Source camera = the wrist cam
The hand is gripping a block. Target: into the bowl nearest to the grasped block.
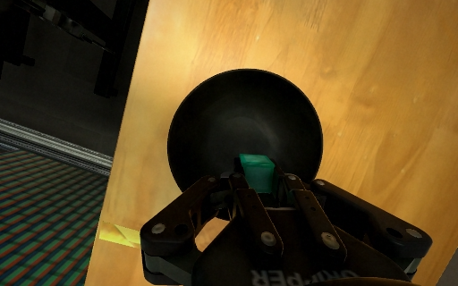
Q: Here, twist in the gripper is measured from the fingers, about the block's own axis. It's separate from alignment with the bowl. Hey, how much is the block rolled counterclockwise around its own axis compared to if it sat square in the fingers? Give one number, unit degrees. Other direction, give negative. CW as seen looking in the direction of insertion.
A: -2
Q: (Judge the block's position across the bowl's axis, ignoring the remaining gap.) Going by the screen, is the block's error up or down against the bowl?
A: The error is down on the screen.
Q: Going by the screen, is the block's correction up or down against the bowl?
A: The correction is up on the screen.
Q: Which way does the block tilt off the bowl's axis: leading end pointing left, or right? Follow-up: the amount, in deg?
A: 0°
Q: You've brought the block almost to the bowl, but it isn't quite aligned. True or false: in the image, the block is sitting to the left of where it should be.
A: False
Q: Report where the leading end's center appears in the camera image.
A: [251, 166]
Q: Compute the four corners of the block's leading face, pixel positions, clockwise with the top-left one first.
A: [239, 153], [266, 155], [263, 180], [236, 178]
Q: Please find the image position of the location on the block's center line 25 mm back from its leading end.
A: [256, 176]
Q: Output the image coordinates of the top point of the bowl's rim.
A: [248, 70]
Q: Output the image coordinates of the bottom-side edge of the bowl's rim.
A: [245, 220]
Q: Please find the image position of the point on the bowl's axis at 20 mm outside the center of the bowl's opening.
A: [250, 155]
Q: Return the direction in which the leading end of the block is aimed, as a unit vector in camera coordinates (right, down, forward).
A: [-0.05, -0.20, 0.98]
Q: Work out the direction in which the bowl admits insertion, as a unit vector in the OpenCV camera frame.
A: [-0.05, -0.16, 0.99]
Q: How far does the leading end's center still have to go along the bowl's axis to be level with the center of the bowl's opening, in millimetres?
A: Hard to tell at this size: about 5 to 24 mm. A closer look would help.
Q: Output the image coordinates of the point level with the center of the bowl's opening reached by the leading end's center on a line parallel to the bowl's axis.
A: [249, 164]
